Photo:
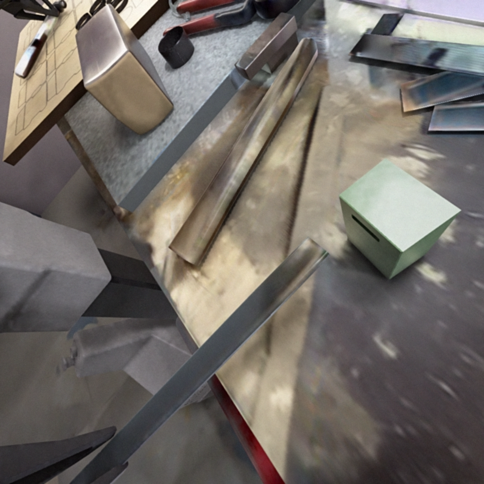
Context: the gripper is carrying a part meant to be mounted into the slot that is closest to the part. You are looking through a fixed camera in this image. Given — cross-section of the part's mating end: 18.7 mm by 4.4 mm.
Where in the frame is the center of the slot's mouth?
[364, 227]
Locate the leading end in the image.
[318, 245]
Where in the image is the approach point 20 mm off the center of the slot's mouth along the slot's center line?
[334, 250]
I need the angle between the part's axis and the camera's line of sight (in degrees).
87°
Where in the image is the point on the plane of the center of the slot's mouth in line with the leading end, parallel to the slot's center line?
[355, 216]
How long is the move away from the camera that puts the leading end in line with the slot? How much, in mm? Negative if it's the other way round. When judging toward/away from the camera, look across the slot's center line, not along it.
1.5
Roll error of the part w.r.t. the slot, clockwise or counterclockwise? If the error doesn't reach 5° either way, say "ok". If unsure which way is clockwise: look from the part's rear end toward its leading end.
Counterclockwise
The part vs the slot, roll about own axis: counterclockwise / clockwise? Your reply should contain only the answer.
Counterclockwise
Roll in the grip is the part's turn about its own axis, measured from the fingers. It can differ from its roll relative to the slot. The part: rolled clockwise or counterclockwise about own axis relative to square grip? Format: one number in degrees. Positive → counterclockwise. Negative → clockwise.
23
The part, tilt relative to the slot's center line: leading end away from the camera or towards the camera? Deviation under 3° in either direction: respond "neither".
neither
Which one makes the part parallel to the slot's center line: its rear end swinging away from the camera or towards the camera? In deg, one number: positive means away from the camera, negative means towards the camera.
-1
